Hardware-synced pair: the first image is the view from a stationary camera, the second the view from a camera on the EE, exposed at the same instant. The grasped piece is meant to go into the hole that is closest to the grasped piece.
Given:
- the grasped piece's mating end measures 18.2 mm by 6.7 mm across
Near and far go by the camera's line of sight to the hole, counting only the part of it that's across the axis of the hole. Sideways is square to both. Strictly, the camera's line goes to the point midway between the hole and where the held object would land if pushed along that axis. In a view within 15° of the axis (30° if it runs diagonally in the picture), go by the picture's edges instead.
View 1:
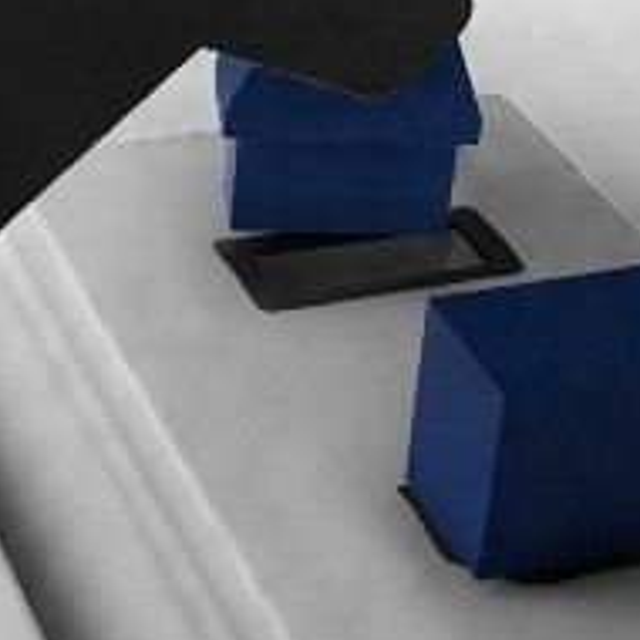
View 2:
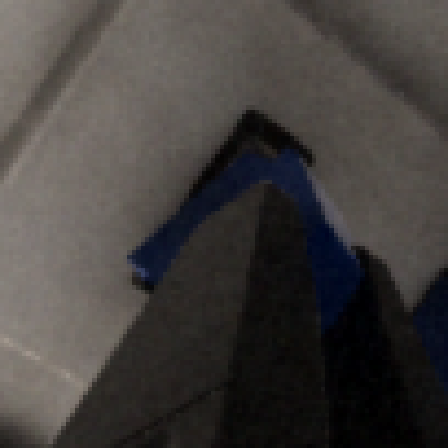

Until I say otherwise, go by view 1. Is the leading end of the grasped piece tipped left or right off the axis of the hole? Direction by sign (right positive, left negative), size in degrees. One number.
-1
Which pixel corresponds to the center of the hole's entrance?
(371, 256)
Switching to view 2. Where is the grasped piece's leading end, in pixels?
(203, 224)
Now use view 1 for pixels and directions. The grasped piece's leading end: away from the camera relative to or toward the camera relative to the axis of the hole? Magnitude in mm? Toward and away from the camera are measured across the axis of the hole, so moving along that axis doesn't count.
away, 2 mm
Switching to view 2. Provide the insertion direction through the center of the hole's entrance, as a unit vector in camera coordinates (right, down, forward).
[-0.40, -0.29, 0.87]
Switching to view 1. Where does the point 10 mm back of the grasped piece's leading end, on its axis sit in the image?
(345, 107)
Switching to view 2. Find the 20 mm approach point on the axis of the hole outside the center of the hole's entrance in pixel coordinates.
(309, 265)
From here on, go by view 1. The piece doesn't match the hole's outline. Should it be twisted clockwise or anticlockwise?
anticlockwise
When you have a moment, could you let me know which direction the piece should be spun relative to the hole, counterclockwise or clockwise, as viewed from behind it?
Counterclockwise
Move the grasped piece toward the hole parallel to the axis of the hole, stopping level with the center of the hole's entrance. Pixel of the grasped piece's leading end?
(330, 240)
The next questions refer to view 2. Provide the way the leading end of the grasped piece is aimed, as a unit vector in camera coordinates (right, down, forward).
[-0.40, -0.27, 0.87]
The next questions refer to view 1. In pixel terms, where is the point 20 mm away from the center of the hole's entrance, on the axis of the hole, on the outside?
(394, 43)
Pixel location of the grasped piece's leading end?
(333, 213)
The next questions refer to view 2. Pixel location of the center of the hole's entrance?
(226, 217)
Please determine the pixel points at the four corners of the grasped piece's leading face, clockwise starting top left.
(126, 257), (246, 150), (277, 193), (160, 299)
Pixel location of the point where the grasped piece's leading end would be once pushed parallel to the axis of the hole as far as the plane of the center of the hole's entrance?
(193, 219)
